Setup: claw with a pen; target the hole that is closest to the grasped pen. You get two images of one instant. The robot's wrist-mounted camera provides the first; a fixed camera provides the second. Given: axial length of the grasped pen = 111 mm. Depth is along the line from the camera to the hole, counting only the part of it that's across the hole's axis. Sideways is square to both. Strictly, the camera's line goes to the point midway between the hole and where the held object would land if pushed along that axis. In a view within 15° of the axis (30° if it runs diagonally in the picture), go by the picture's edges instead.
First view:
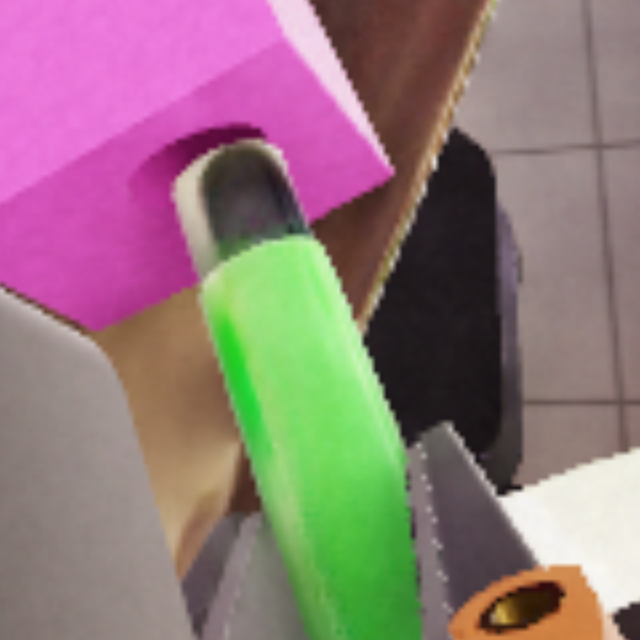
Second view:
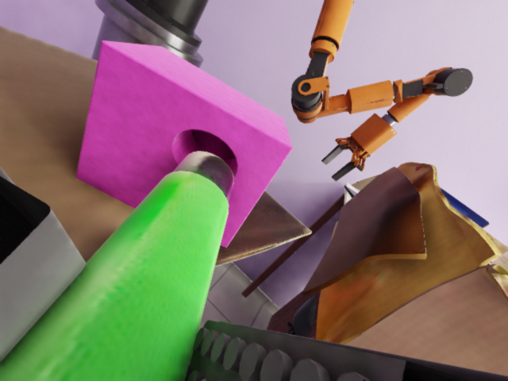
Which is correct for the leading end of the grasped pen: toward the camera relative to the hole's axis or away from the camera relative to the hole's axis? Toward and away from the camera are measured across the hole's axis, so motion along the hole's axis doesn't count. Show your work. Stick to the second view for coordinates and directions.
The second view: leading end at x=210, y=169, hole at x=205, y=158
The first view: leading end at x=223, y=166, hole at x=197, y=167
Let g be the gap along the axis, d the offset away from the second view's camera, and s the offset to the right in the second view
s ≈ 3.4 mm
In the second view it looks 2.4 mm out along the axis: 0.43 g + 0.9 d - 0.04 s = 2.4
In the first view it looks 1.4 mm out along the axis: 0.84 g + 0.53 d - 0.14 s = 1.4
Solving: g = 0.7 mm, d = 2.5 mm
Final answer: away

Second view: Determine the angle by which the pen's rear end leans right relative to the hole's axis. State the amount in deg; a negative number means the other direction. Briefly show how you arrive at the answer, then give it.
Leading end at x=210, y=169
50 mm back along its center line: x=151, y=280
If it were straight, that would be at x=155, y=285
The difference has a component of 5.2 px left
At about 5.74 px/mm, that's 5.2 / 5.74 = 0.9 mm
Its rear end leans asin(0.9 / 50) = 1° that way, so its leading end points right
Final answer: -1

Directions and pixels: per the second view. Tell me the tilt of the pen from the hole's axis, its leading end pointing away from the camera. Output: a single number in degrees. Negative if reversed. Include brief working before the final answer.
If it were straight, the pen would be seen about 27° from end-on
It's seen about 26° from end-on
Its rear end leans 27 - 26 = 1° toward the camera, so its leading end points away from the camera
Final answer: 1

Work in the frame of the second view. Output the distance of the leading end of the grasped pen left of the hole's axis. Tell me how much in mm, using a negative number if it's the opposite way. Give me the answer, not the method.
-3.4
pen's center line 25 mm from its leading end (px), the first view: x=269, y=297
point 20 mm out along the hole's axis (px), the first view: x=235, y=269
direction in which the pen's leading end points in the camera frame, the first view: [-0.29, -0.75, 0.59]
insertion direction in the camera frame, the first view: [-0.32, -0.75, 0.58]
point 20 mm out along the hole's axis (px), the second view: x=190, y=185
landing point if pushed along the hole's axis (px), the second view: x=210, y=169
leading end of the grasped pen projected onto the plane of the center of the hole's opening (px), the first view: x=222, y=163

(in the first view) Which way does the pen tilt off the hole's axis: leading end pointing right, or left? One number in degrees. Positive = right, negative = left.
1
